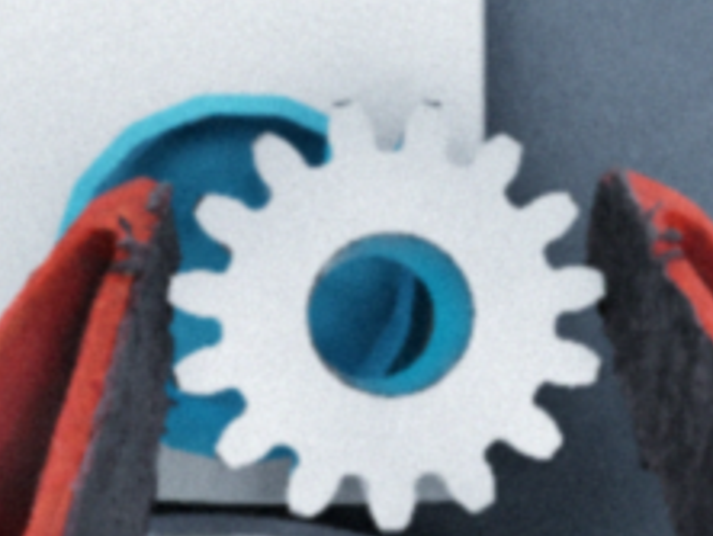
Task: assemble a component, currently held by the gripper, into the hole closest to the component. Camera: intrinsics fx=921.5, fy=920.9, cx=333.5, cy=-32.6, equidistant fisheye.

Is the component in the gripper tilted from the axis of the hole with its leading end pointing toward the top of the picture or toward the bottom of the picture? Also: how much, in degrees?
down, 14 degrees

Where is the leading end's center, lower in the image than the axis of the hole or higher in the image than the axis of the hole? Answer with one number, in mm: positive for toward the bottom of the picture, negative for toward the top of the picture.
2.3

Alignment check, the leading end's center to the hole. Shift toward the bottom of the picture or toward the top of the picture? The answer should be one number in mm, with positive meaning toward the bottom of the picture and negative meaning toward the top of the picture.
-2.3

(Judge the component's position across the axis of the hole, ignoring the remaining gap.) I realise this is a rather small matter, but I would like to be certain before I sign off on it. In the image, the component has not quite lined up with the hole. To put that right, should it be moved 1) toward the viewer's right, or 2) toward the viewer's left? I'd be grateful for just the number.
2
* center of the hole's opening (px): (241, 284)
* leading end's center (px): (371, 317)
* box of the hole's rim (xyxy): [72, 113, 416, 445]
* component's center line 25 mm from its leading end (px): (390, 314)
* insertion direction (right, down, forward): [-0.04, 0.15, 0.99]
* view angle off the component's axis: 4 degrees
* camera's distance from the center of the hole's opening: 12.1 cm
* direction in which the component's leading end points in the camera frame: [-0.03, 0.38, 0.92]
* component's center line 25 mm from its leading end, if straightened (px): (392, 376)
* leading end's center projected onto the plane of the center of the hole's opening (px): (365, 301)
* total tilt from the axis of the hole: 14 degrees
